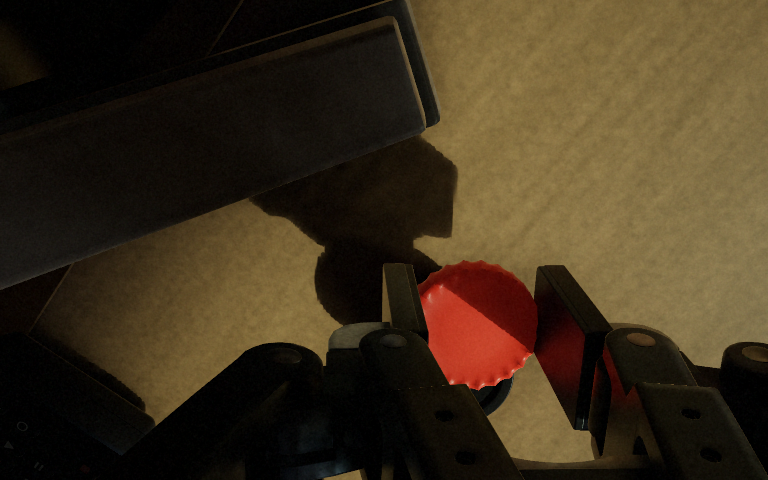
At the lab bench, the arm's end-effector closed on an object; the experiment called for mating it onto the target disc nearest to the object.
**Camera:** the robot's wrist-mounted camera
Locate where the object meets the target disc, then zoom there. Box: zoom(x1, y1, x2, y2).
zoom(310, 60, 730, 480)
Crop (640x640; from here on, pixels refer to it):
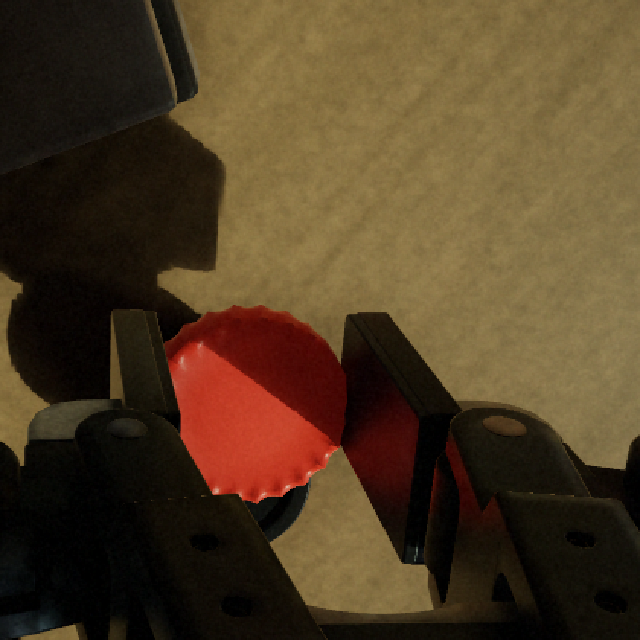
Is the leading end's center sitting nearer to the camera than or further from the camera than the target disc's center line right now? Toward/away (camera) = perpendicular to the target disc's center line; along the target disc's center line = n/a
nearer
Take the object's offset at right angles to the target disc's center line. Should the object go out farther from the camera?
Yes
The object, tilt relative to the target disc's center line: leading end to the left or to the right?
left
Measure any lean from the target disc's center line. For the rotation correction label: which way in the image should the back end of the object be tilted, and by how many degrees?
Left, 7.8°
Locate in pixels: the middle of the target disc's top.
(215, 478)
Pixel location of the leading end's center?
(242, 396)
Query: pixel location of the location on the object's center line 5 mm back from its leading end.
(247, 410)
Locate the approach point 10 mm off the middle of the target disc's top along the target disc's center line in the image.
(215, 512)
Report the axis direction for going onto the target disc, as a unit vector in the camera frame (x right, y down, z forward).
[0.08, -0.37, 0.92]
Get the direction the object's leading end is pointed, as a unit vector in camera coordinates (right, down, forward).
[-0.05, -0.34, 0.94]
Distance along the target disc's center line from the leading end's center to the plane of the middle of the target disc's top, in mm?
4.2 mm
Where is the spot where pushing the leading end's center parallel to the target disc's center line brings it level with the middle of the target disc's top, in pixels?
(241, 384)
